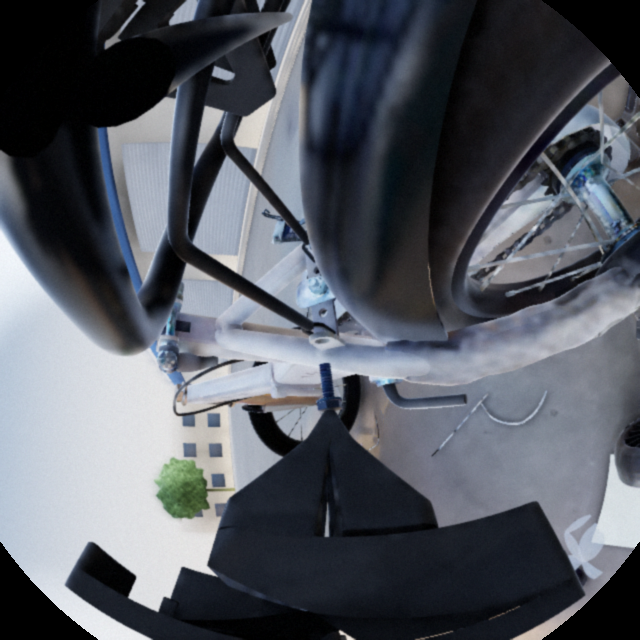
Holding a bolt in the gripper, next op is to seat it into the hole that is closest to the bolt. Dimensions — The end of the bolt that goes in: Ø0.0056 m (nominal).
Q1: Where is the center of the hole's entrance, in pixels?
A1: (322, 341)
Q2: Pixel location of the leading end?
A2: (324, 365)
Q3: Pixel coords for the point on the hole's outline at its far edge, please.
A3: (322, 343)
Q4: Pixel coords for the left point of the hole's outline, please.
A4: (314, 341)
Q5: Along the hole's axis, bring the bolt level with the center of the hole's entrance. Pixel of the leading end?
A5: (322, 343)
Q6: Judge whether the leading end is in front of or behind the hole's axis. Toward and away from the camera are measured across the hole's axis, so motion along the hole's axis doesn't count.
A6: behind
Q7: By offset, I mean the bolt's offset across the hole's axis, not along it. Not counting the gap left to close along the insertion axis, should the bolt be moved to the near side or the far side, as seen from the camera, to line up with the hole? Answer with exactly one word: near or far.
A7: near
